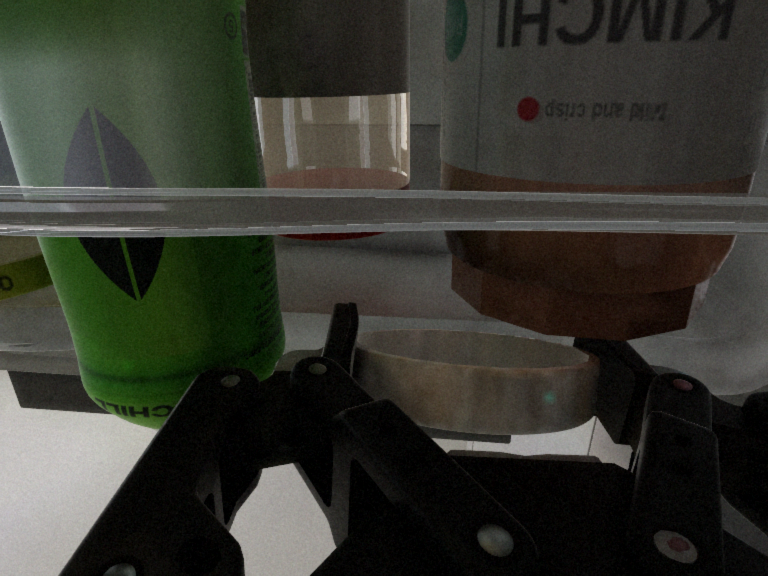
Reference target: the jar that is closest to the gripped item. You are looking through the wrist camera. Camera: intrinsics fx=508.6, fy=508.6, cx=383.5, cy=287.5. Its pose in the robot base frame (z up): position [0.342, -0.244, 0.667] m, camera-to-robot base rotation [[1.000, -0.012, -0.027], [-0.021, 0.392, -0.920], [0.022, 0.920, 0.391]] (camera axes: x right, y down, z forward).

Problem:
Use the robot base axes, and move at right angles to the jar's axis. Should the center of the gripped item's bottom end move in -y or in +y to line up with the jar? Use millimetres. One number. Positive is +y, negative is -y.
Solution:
0.6
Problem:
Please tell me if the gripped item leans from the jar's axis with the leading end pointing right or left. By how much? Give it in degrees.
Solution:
left, 1 deg
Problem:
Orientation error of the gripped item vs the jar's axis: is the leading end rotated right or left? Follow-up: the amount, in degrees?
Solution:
left, 1 deg
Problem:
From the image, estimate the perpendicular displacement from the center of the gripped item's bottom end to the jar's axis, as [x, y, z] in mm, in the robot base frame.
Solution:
[27.3, 0.6, 0.0]
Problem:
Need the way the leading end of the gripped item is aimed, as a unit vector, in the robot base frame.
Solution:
[0.07, -0.35, -0.93]
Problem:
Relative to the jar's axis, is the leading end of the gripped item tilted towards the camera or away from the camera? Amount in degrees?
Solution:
away, 21 deg
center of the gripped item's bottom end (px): (468, 344)
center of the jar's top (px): (567, 284)
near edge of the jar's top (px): (574, 339)
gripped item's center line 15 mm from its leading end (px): (465, 393)
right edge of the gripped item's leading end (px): (599, 356)
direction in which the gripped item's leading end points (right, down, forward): [0.05, -1.00, -0.04]
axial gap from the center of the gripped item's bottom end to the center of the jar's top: 20.0 mm
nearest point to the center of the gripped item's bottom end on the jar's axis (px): (559, 345)
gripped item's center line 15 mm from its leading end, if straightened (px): (466, 386)
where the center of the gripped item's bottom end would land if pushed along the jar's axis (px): (471, 284)
